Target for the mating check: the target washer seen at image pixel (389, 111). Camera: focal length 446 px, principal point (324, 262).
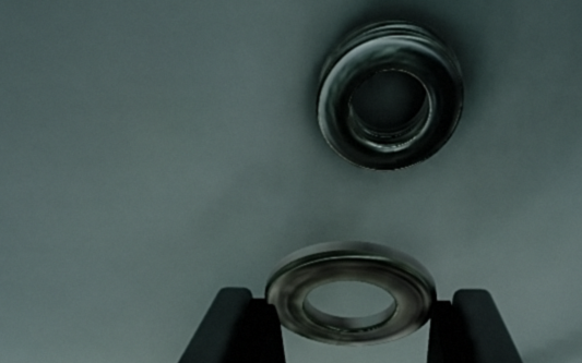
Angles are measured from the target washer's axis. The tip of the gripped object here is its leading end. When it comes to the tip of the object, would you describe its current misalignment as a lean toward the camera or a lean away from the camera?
Toward
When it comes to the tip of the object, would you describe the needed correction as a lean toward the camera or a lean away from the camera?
Away
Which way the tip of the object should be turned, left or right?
It should be turned to the left.
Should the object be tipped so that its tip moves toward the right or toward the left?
Its tip should move toward the left.
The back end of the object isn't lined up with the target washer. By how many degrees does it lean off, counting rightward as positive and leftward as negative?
-2°
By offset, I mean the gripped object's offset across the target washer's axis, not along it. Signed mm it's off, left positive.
6 mm
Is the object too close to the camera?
No.
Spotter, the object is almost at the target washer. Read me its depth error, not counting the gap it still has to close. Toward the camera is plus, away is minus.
-11 mm
